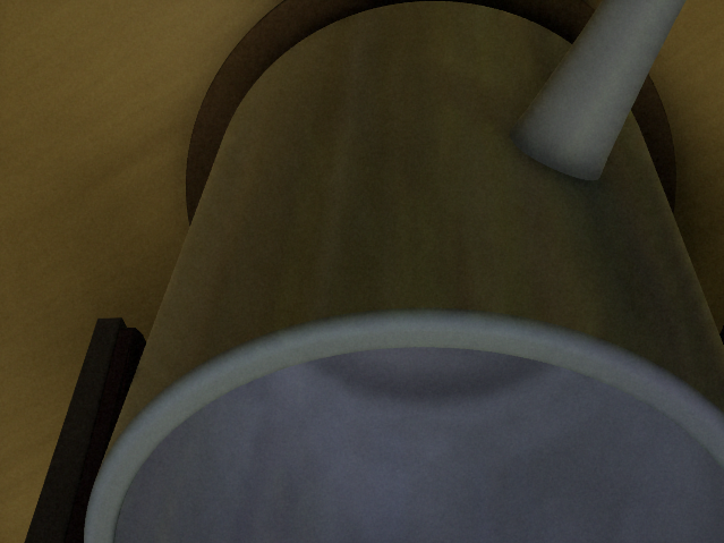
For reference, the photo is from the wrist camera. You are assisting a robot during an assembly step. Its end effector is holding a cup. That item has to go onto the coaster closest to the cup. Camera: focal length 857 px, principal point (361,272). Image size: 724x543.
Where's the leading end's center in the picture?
(428,218)
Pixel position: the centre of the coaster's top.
(426,211)
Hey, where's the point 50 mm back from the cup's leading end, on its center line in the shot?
(428,372)
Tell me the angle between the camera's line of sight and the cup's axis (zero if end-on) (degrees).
27 degrees
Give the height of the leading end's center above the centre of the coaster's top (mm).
5.5 mm
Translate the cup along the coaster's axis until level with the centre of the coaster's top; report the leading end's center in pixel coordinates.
(428,207)
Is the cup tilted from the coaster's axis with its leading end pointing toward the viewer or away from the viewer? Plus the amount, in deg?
toward, 4 degrees
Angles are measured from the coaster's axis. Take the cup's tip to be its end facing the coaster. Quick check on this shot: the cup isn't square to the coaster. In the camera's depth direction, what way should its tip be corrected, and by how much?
Away from the camera, 4°
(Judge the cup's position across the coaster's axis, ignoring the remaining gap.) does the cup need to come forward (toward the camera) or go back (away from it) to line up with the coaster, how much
back, 0.9 mm
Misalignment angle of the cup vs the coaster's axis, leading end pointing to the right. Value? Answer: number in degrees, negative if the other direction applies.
1
